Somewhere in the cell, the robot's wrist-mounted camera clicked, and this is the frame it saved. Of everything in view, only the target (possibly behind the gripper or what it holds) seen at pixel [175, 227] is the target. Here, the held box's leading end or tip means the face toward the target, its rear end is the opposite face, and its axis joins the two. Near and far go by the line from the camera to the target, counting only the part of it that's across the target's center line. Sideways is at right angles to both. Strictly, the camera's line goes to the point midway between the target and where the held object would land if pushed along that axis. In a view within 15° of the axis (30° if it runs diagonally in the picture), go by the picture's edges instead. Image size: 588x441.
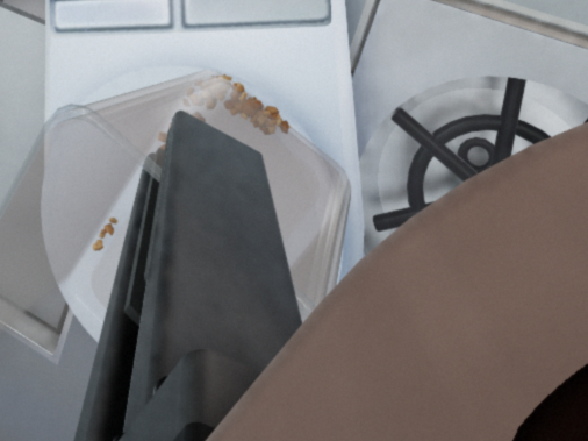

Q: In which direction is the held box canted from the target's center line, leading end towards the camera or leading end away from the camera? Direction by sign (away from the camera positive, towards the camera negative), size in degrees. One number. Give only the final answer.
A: -6
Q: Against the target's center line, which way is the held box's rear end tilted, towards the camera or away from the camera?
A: Away
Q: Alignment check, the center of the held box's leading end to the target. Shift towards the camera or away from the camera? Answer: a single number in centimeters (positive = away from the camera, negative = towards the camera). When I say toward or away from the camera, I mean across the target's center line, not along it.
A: 1.29
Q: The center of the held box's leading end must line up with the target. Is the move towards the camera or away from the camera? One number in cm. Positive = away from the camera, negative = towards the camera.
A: 1.29
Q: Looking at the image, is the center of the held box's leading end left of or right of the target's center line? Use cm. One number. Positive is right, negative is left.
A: 0.85
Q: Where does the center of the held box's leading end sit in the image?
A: [195, 237]
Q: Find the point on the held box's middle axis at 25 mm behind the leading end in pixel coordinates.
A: [164, 273]
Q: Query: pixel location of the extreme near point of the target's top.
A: [281, 112]
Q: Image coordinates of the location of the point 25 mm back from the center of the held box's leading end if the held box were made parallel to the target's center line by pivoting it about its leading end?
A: [169, 267]
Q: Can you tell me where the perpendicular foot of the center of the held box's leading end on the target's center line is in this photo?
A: [160, 242]
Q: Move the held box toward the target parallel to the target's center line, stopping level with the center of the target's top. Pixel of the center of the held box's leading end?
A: [208, 222]
